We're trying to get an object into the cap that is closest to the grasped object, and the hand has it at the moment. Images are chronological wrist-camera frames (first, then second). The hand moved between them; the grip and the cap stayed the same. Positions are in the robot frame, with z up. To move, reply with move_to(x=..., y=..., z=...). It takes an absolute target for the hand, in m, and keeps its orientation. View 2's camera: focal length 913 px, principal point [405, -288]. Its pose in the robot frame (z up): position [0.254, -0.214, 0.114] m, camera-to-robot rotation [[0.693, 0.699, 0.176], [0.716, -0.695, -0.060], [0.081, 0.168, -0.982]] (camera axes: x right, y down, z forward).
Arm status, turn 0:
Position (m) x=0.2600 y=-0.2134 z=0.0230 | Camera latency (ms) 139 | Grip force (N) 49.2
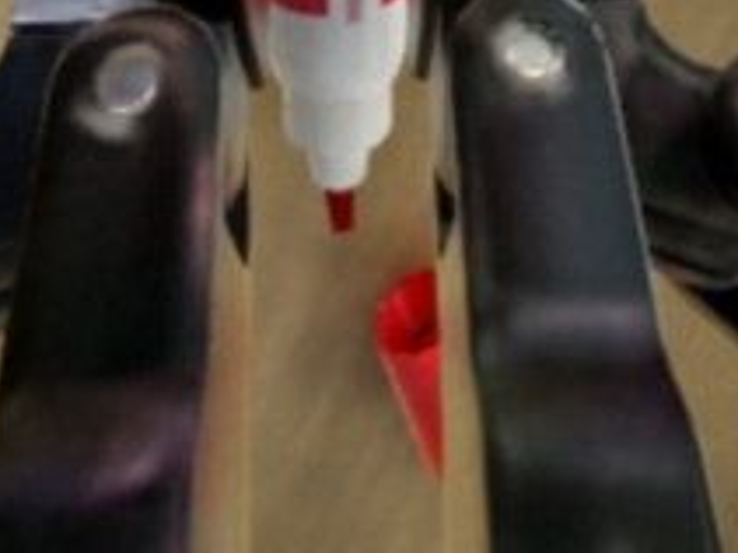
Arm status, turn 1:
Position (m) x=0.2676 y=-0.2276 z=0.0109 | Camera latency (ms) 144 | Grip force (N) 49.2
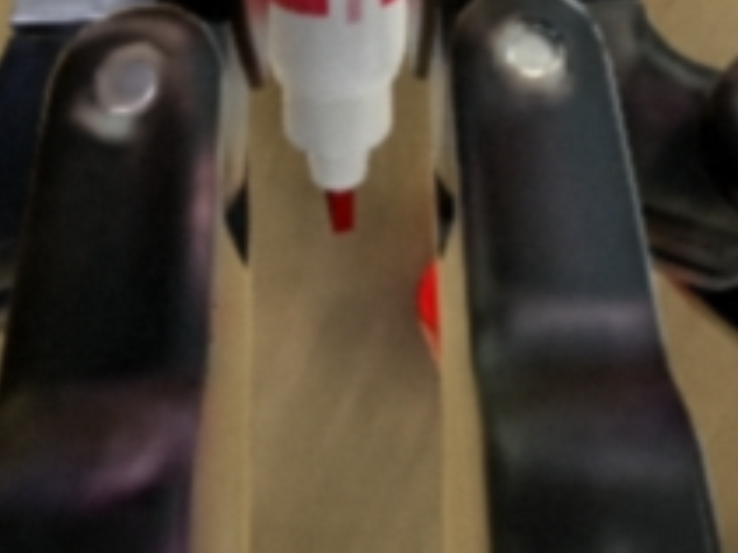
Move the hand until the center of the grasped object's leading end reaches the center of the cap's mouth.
move_to(x=0.2887, y=-0.2247, z=0.0061)
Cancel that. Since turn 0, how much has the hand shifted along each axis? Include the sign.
x=0.0076 y=-0.0142 z=-0.0121
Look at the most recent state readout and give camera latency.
144 ms
